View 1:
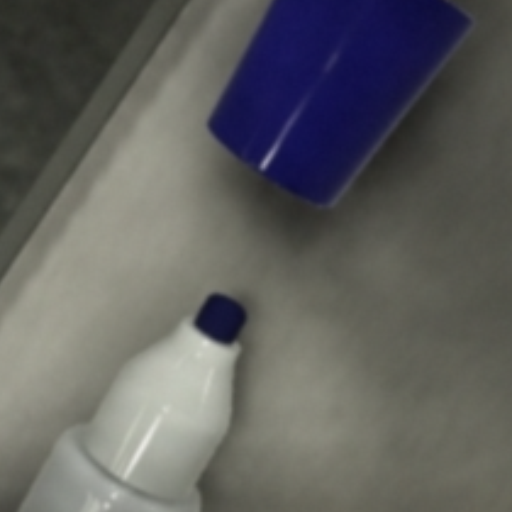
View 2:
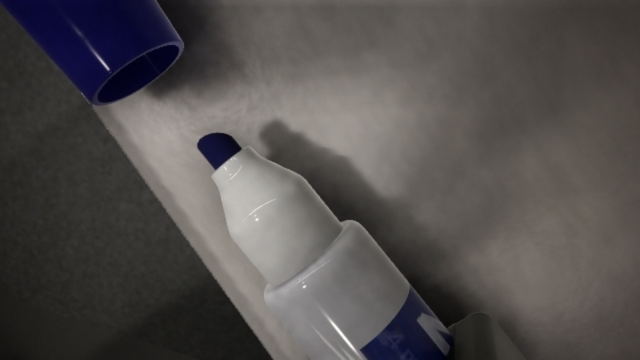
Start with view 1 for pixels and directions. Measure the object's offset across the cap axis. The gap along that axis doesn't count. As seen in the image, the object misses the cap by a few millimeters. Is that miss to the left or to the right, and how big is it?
To the right, 4 mm
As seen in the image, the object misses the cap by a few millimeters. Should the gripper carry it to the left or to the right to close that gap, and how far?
To the left, 4 mm
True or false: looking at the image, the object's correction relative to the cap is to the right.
False
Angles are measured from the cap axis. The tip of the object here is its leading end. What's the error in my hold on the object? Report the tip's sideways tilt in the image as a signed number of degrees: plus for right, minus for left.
-3°
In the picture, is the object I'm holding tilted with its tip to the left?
Yes
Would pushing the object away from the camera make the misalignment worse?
No
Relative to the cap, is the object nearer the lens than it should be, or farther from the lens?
Nearer
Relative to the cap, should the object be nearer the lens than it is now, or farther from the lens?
Farther
